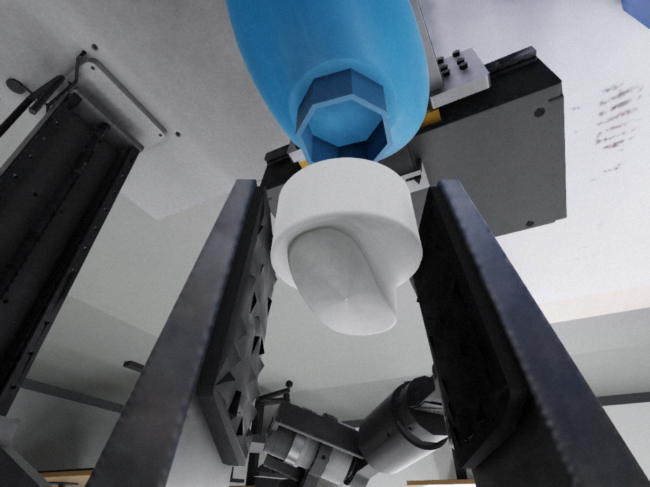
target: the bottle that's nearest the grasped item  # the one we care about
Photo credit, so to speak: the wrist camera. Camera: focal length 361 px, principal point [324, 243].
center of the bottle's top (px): [344, 139]
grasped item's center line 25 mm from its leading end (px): [347, 302]
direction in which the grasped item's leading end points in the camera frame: [0.01, -0.81, 0.59]
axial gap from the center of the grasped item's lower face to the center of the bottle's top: 23 mm
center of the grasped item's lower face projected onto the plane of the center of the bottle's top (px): [342, 148]
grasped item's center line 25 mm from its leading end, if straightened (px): [346, 301]

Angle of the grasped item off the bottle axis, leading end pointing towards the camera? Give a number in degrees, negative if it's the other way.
1.6

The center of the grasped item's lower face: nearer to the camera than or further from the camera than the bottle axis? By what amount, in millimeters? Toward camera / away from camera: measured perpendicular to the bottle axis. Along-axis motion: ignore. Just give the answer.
further, 3 mm

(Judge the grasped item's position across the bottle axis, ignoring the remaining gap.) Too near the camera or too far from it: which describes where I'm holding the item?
Too far from it.

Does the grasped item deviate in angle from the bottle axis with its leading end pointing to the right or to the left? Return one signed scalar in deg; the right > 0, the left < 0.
-0.1
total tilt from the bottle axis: 1.6 deg
